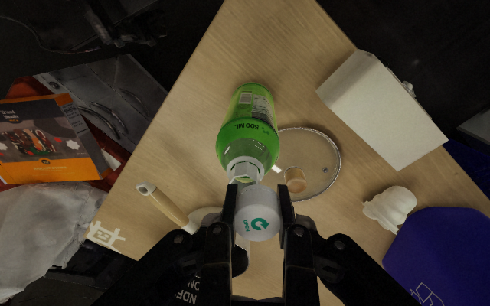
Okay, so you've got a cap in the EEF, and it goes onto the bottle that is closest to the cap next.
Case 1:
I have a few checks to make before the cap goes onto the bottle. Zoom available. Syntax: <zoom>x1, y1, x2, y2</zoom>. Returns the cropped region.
<zoom>200, 150, 300, 250</zoom>
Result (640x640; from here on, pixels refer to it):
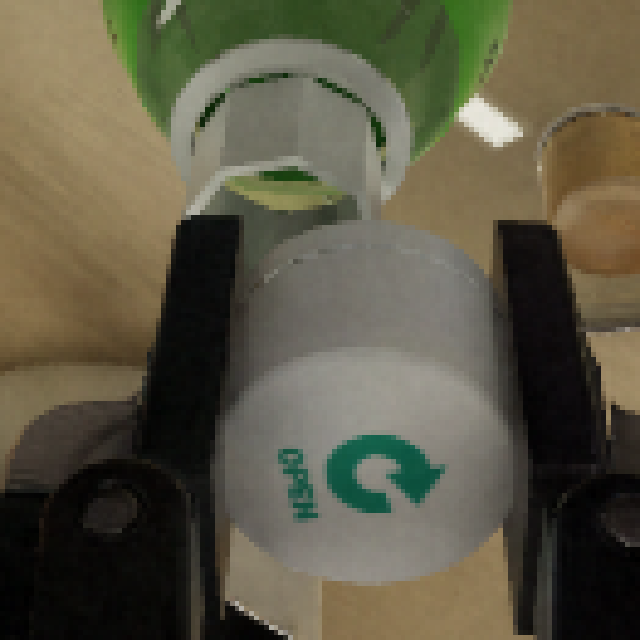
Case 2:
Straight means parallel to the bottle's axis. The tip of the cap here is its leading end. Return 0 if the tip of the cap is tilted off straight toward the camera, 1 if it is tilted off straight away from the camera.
1
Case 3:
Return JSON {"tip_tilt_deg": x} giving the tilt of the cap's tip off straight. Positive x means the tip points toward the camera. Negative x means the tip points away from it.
{"tip_tilt_deg": -6.2}
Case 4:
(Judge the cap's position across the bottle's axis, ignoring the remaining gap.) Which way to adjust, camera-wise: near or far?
Far.
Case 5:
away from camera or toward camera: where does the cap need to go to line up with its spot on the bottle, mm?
away from camera, 4.1 mm
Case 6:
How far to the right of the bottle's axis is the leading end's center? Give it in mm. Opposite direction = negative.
10.3
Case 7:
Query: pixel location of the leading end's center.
[366, 332]
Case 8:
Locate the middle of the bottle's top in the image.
[282, 236]
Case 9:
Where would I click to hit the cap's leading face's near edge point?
[375, 217]
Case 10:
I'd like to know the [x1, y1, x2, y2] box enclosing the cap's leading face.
[229, 218, 506, 437]
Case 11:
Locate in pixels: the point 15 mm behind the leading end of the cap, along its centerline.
[366, 432]
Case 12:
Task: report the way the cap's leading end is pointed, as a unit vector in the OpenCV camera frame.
[0.06, -0.43, 0.90]
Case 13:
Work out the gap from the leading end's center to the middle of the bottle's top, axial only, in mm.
19.2 mm
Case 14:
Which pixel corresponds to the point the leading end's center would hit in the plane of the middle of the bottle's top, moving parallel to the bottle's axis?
[368, 215]
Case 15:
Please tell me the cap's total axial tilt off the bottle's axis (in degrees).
6.2°
